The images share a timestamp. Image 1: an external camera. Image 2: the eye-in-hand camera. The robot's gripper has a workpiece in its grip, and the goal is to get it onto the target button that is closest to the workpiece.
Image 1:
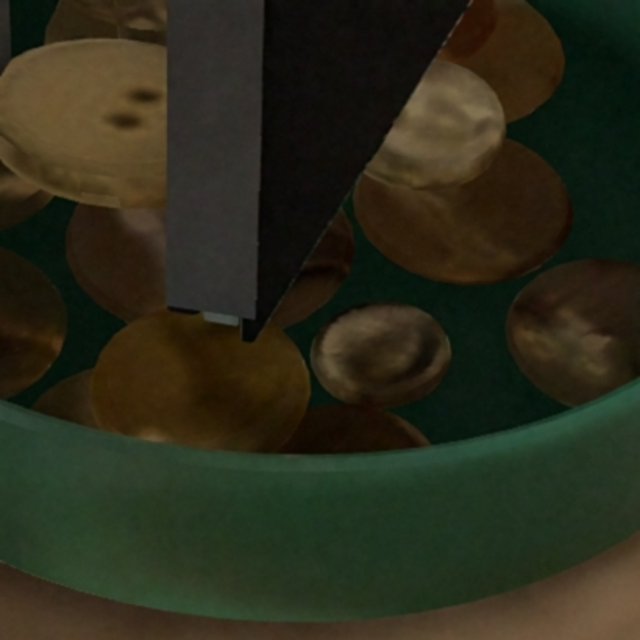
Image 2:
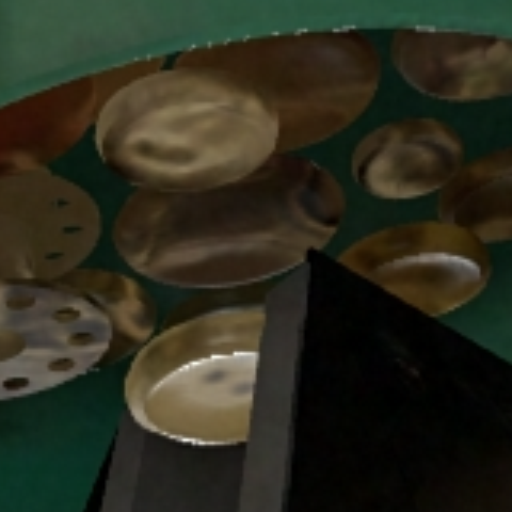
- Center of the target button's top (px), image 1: [211, 231]
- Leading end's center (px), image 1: [125, 144]
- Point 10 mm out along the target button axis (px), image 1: [203, 139]
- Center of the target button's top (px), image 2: [232, 232]
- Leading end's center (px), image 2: [230, 358]
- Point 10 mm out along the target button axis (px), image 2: [247, 328]
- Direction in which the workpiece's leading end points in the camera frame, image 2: [-0.09, -0.68, 0.73]
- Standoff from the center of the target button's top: 10 mm
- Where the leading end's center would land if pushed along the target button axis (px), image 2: [216, 264]
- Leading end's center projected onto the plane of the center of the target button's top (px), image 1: [137, 237]

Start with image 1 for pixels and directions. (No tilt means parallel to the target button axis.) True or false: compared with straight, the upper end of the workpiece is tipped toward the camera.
False

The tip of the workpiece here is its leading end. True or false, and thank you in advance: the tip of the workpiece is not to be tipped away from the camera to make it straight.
False

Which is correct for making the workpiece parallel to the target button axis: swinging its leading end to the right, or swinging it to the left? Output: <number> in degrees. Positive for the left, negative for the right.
-1.9

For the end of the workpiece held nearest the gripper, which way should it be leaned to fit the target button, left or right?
left

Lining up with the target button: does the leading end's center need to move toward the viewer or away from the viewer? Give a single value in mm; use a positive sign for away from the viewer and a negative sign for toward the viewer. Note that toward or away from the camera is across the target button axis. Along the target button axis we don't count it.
0

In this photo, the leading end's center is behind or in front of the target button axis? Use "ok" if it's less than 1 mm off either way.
ok

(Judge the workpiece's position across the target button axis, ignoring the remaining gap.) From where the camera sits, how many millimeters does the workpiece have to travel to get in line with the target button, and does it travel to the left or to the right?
6 mm, to the right

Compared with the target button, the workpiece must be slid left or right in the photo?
Right
